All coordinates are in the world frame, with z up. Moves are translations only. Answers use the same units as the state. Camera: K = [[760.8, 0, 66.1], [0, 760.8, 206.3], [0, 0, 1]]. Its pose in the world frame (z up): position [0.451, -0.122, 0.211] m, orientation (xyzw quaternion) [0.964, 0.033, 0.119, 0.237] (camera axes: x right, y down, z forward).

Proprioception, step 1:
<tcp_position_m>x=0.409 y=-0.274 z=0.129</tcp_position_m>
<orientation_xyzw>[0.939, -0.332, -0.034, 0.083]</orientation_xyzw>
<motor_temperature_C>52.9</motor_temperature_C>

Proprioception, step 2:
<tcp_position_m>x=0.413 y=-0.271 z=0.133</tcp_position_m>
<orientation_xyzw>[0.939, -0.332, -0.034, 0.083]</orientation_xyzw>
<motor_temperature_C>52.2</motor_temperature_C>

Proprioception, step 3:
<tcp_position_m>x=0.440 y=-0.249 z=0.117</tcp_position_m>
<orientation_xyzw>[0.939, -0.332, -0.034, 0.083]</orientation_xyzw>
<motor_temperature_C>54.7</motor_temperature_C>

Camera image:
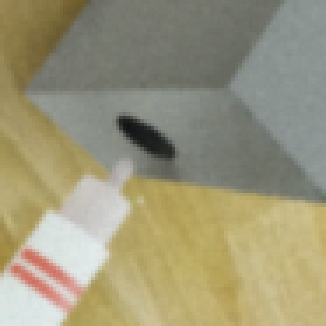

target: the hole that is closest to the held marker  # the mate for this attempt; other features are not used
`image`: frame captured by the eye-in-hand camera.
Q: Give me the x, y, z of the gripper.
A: x=0.440 y=-0.249 z=0.117
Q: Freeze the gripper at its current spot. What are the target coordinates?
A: x=0.440 y=-0.249 z=0.117
